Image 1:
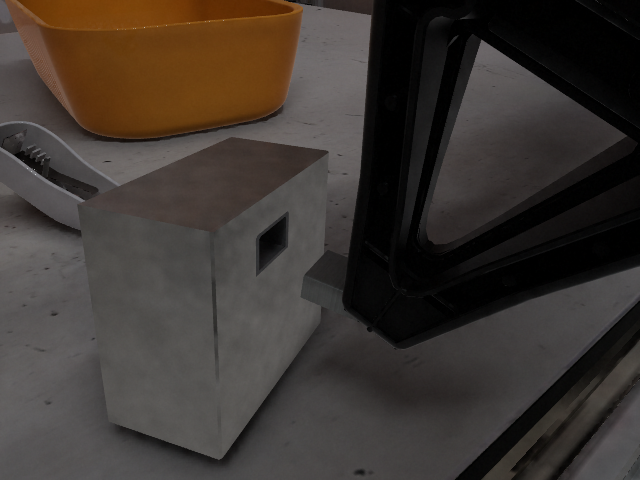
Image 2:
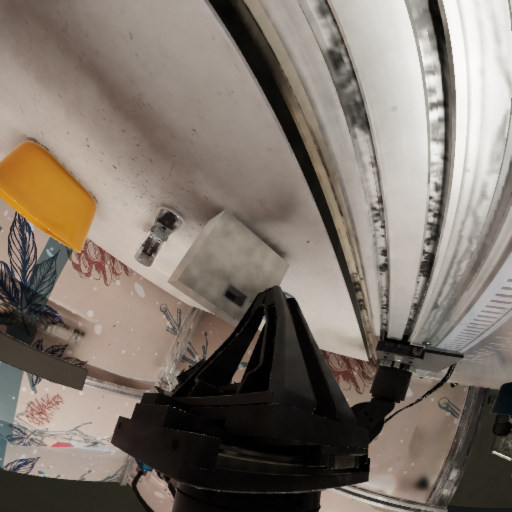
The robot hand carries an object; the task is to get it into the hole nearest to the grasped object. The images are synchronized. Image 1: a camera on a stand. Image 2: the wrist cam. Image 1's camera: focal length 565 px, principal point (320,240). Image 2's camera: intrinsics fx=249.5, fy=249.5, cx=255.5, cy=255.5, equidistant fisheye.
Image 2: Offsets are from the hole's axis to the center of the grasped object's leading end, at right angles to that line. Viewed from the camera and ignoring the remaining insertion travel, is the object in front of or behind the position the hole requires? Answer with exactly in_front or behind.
behind
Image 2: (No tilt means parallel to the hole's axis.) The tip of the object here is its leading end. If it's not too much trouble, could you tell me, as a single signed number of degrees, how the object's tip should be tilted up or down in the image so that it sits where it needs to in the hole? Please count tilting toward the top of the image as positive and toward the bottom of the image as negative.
+6°
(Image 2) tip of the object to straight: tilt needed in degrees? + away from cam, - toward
+8°
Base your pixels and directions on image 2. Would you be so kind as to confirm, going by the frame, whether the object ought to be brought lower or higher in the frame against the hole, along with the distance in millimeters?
Higher, 3.1 mm
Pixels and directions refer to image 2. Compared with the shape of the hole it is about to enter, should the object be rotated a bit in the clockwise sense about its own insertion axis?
Yes
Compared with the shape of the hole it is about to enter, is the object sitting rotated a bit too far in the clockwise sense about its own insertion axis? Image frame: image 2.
No
